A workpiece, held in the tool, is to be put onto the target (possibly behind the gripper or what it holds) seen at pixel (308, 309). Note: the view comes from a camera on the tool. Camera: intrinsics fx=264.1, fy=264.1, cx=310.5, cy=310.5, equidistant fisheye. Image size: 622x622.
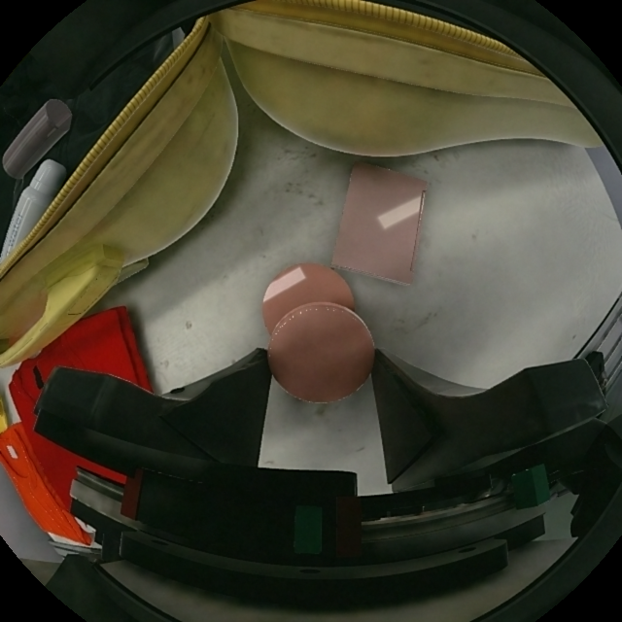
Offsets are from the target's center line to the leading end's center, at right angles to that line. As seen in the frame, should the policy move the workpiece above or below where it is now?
Above
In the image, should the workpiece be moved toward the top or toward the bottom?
Top
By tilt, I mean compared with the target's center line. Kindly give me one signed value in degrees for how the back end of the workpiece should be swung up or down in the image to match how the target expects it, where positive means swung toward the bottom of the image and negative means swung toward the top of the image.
-13°
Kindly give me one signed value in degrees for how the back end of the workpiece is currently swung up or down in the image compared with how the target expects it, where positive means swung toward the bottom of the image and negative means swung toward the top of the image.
+13°
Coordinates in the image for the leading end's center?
(321, 352)
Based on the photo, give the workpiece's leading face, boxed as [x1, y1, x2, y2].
[269, 302, 372, 396]
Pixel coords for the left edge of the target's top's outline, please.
(261, 309)
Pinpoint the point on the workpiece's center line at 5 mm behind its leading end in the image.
(321, 356)
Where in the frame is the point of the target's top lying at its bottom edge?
(308, 356)
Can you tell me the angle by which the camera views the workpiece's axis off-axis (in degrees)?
23°
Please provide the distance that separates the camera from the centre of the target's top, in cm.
16.0 cm
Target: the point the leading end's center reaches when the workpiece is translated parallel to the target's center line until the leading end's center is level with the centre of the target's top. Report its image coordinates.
(321, 347)
